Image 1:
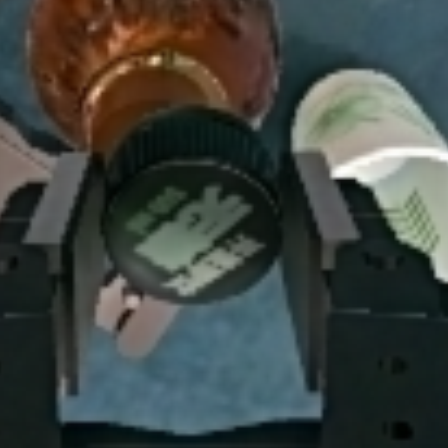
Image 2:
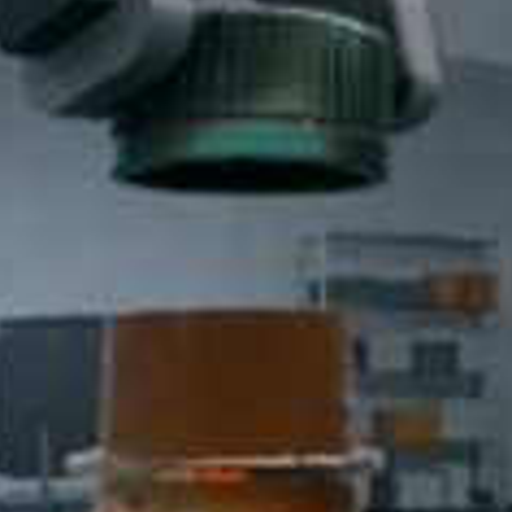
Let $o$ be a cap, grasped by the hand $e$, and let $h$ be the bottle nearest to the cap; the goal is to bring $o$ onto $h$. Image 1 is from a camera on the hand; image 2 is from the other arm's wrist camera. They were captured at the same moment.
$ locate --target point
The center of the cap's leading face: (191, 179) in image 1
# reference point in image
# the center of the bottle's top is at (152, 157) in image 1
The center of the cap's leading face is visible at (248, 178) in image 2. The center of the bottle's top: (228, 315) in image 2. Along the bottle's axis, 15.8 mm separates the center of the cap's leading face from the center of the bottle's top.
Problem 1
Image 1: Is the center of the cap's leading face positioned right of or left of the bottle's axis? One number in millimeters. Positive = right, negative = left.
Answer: +7
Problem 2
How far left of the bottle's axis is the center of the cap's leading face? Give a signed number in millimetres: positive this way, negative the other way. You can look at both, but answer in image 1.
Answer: -7
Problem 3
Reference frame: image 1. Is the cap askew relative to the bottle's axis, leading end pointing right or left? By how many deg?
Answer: 0°
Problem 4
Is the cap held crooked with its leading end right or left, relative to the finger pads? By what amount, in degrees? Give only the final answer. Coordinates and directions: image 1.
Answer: 0°
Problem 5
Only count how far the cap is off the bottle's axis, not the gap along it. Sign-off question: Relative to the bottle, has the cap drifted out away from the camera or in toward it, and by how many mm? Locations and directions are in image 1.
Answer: In toward the camera, 5 mm
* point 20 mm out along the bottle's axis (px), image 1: (148, 215)
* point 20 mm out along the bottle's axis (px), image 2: (224, 125)
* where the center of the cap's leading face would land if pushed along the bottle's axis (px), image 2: (251, 319)
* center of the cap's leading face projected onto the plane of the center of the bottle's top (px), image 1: (191, 135)
